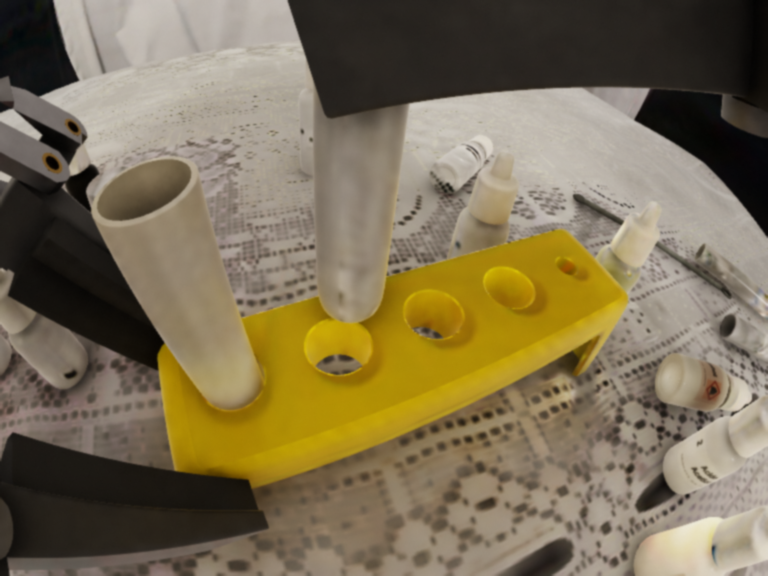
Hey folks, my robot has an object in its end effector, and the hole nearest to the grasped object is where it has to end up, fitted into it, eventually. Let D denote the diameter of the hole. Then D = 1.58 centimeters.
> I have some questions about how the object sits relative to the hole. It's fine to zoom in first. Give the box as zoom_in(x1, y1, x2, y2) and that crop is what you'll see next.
zoom_in(170, 60, 600, 490)
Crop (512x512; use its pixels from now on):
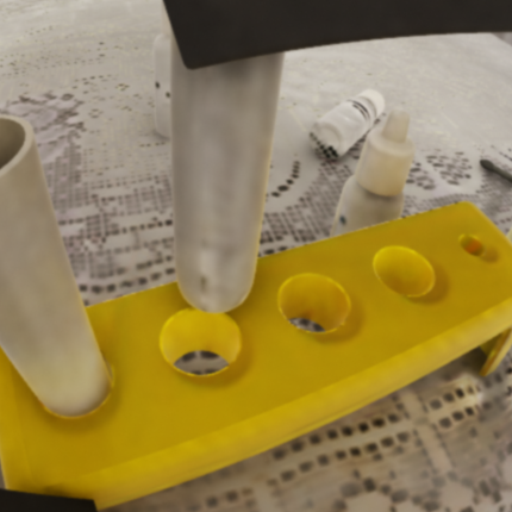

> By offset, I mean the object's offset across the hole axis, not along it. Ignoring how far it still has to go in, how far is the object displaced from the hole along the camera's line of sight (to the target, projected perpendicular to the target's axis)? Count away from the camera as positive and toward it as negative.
+8.7 mm

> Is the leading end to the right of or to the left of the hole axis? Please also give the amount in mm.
Right, 2.7 mm

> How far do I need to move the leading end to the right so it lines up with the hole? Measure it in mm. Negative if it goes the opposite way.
-2.7

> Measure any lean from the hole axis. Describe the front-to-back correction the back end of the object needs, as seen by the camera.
Leaning toward the camera

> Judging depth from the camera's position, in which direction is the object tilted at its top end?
Away from the camera's position

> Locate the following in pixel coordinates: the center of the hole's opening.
[200, 339]

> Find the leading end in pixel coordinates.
[214, 293]

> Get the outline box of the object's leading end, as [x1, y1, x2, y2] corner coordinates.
[183, 272, 245, 317]

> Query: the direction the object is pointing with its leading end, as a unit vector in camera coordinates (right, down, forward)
[-0.09, 0.72, 0.68]

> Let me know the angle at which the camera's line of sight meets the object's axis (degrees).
44°

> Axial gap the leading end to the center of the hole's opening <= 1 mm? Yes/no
No

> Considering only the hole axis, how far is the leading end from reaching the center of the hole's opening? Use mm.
4.2 mm

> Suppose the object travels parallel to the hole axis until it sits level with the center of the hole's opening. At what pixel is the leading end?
[213, 305]
